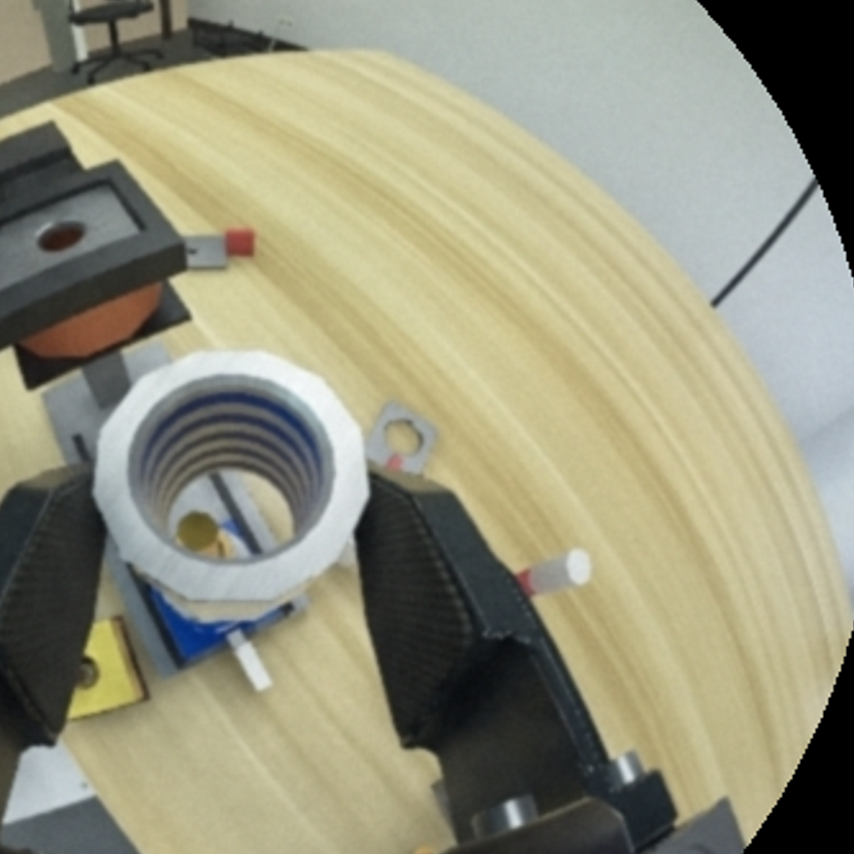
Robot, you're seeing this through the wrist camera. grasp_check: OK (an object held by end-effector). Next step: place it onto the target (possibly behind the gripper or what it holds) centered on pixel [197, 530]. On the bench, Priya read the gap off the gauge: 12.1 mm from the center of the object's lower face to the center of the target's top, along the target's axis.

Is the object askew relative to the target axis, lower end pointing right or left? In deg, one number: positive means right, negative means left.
1
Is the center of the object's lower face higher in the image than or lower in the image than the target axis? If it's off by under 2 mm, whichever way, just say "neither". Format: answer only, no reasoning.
Lower
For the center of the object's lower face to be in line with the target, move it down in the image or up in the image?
Up
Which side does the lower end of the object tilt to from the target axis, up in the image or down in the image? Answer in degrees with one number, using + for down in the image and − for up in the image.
1
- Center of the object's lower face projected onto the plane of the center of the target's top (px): [229, 540]
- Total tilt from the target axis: 1°
